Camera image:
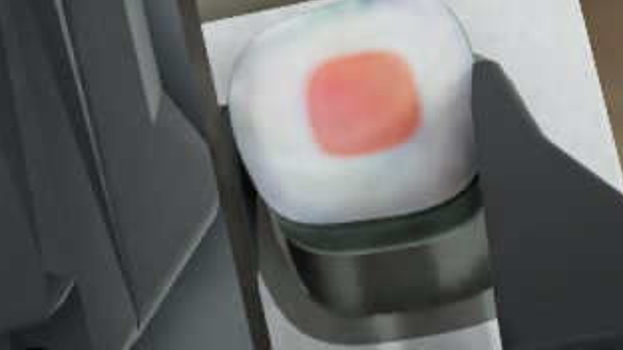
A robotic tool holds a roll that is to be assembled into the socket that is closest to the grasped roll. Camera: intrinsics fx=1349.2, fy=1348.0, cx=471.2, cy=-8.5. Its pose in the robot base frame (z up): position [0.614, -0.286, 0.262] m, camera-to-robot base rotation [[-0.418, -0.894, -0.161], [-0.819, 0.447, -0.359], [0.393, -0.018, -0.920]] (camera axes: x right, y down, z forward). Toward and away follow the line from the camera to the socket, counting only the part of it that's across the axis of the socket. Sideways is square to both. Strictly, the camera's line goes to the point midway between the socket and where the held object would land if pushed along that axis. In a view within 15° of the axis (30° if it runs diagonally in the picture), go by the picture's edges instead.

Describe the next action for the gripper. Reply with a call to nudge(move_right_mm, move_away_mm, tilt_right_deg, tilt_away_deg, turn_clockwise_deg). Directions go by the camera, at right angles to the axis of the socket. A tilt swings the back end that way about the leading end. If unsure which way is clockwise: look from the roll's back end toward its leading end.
nudge(0.2, -1.5, -1, 3, 0)
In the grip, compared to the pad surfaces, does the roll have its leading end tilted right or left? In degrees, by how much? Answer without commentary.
Left, 3 degrees
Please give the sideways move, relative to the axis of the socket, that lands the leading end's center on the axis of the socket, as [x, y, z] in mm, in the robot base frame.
[-1.2, 0.1, 1.0]
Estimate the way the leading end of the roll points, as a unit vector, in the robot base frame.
[-0.59, -0.17, -0.79]
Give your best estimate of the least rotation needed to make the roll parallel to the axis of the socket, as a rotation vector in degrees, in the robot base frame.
[-1, 3, 0]
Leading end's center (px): (375, 140)
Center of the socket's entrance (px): (400, 192)
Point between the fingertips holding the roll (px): (361, 118)
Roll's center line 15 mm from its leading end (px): (359, 98)
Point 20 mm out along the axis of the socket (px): (377, 138)
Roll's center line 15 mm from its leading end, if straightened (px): (355, 94)
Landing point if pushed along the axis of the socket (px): (395, 184)
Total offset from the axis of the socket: 1.5 mm
